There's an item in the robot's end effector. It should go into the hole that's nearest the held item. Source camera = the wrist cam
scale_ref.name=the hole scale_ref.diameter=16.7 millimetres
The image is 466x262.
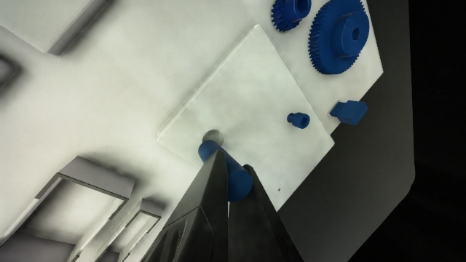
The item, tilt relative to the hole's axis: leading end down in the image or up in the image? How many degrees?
4 deg down
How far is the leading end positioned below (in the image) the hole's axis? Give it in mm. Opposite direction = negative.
+6
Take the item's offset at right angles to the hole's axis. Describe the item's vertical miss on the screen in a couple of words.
Too far down
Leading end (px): [208, 150]
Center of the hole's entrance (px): [213, 140]
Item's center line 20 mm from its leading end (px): [217, 161]
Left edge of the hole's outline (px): [202, 141]
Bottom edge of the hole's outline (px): [214, 150]
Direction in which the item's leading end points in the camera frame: [-0.41, -0.23, 0.88]
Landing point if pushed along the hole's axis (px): [208, 148]
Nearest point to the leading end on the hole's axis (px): [214, 141]
